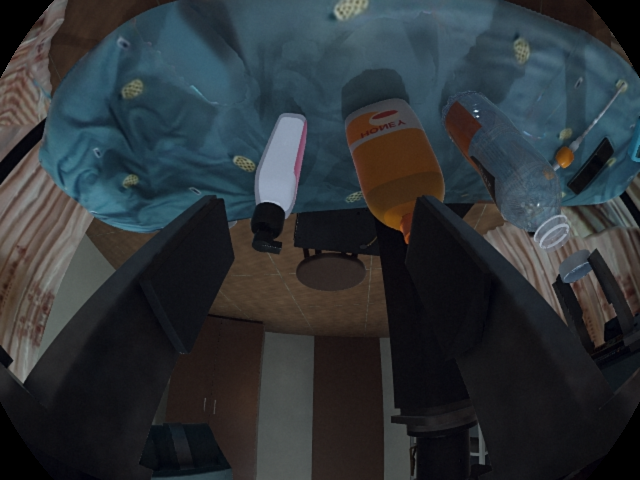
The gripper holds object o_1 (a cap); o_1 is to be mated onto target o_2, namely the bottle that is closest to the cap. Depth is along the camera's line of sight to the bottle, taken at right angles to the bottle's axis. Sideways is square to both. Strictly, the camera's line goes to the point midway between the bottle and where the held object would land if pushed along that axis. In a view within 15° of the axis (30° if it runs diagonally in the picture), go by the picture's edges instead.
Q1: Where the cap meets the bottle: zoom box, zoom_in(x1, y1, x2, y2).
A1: zoom_in(510, 200, 610, 300)
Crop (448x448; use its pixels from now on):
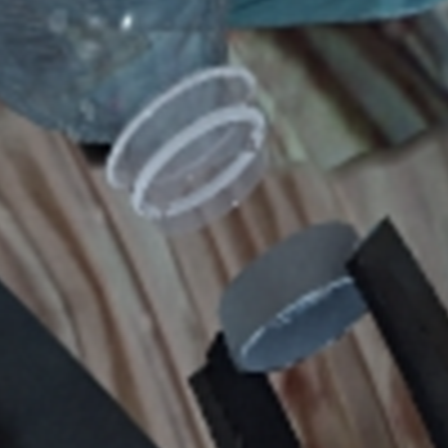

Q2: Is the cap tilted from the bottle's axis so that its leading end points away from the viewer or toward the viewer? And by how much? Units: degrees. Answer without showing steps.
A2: 5° away
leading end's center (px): x=286, y=272
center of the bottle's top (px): x=214, y=192
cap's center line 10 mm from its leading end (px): x=305, y=318
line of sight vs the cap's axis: 70°
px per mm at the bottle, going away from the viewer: 1.7
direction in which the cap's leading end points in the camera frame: [0.10, -0.79, 0.60]
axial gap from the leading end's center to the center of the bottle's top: 23.4 mm
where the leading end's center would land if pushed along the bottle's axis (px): x=236, y=170
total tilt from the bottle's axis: 5°
